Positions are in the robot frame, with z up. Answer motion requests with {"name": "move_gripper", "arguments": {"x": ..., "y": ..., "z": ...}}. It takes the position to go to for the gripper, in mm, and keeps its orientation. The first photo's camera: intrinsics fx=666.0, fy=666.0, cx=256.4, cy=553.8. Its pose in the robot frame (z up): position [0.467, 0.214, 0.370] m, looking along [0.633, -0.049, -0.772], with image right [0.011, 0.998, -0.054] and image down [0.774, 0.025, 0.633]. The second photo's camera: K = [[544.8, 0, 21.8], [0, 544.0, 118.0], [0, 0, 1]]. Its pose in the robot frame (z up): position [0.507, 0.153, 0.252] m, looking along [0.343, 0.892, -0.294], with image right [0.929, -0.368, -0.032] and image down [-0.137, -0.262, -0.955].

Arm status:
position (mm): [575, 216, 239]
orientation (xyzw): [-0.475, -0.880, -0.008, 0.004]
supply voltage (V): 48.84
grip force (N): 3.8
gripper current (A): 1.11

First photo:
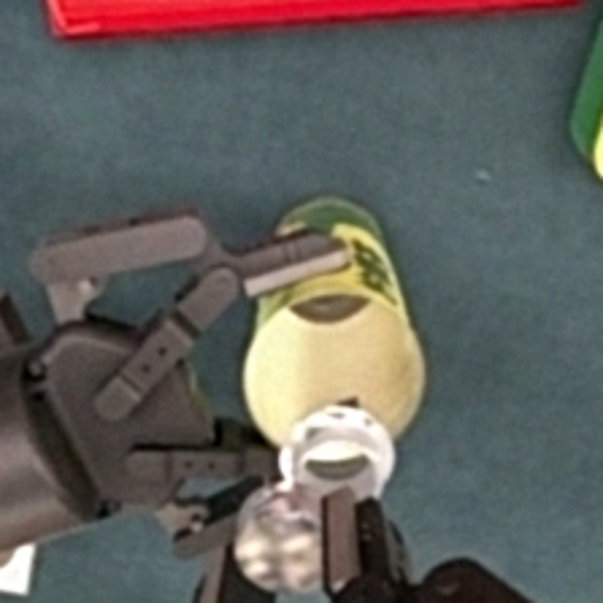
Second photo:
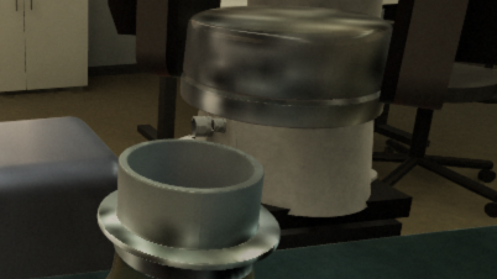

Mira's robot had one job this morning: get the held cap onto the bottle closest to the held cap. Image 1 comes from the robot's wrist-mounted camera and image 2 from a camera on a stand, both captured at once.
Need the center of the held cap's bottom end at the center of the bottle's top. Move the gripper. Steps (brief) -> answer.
Now at [575, 216, 239]
Move by [-5, 13, -14]
x: 575 - 5 = 570
y: 216 + 13 = 229
z: 239 - 14 = 225
Answer: {"name": "move_gripper", "arguments": {"x": 570, "y": 229, "z": 225}}
